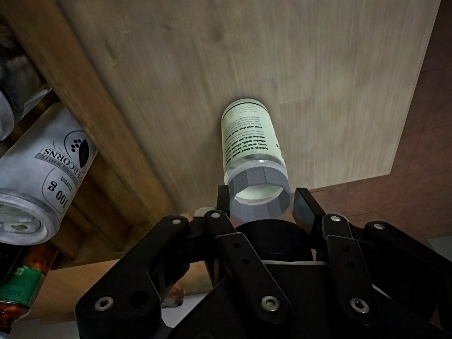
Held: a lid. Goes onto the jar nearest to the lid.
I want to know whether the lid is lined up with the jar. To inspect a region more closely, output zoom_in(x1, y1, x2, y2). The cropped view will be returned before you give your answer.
zoom_in(170, 140, 310, 280)
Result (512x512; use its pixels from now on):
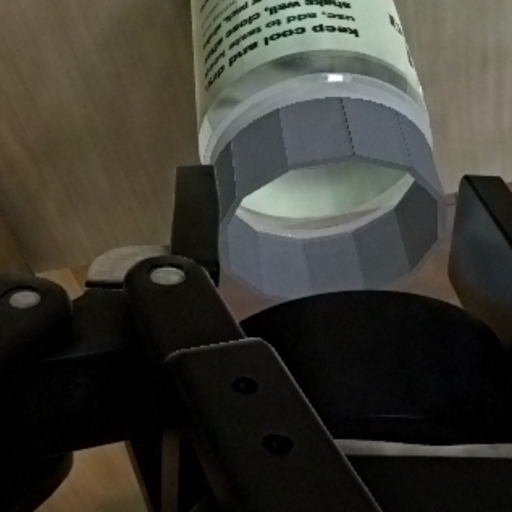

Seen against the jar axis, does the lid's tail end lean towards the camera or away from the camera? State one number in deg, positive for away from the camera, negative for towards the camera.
+1

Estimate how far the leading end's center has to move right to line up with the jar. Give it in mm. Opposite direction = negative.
+1.7

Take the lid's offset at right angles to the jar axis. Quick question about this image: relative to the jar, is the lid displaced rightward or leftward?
It's displaced leftward.

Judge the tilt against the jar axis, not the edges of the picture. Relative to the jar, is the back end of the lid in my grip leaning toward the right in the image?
No

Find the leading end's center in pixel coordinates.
(349, 376)

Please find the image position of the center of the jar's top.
(332, 236)

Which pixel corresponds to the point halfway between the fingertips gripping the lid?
(331, 215)

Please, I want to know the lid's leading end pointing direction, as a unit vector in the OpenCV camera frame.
[0.01, -0.70, 0.72]

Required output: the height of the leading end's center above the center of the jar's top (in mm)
28.8 mm

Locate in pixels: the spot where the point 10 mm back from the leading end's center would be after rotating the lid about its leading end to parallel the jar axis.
(360, 435)

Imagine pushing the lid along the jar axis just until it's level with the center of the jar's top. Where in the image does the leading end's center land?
(322, 236)

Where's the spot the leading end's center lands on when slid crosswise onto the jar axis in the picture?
(360, 376)
